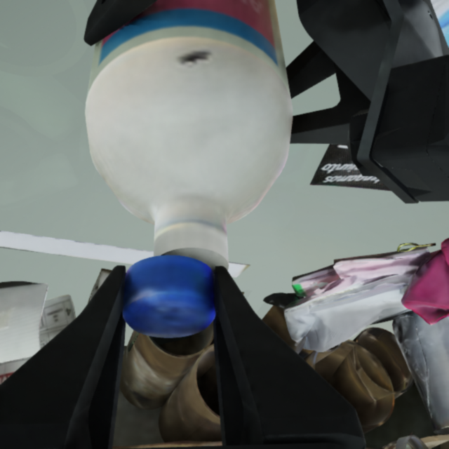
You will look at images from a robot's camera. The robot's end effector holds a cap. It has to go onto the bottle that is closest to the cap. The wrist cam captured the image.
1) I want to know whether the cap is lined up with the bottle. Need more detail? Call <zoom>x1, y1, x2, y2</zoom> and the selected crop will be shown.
<zoom>80, 160, 300, 380</zoom>
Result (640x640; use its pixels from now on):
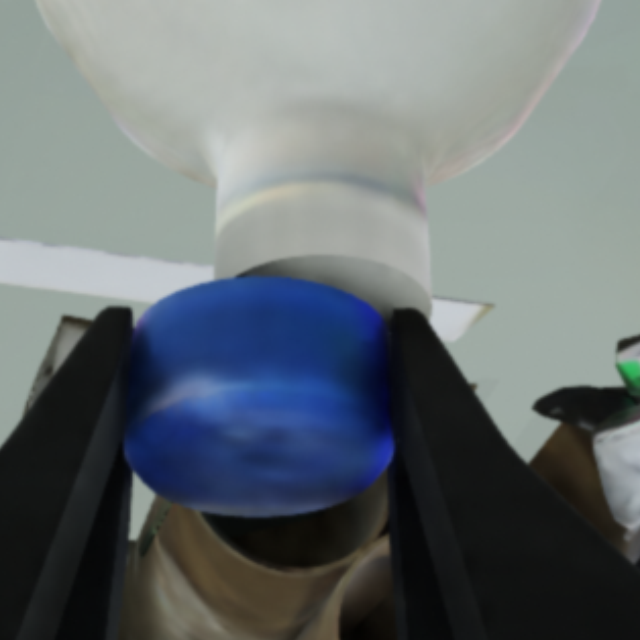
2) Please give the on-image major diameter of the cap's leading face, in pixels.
257
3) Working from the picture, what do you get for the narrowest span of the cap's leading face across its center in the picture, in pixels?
124
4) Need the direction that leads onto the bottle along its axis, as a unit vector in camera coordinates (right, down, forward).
[-0.04, -0.82, 0.57]
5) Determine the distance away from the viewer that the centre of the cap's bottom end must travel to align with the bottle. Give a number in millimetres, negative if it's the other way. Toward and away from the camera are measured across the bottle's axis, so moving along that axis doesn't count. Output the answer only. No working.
-2.9
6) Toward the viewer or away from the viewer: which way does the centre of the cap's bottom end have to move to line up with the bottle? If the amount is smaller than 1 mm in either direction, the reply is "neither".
Toward
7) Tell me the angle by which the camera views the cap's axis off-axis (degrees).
61
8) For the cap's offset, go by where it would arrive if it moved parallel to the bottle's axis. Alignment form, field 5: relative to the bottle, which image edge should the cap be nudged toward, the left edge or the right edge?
Right edge
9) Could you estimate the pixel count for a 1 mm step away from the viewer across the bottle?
4.5
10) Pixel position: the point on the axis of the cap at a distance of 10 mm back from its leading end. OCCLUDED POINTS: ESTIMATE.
(260, 425)
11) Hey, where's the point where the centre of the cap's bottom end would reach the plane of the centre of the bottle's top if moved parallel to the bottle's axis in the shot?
(262, 326)
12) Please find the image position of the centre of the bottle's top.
(322, 313)
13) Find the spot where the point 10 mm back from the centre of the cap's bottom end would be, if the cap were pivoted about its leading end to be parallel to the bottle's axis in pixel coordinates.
(260, 425)
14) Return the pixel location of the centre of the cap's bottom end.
(262, 342)
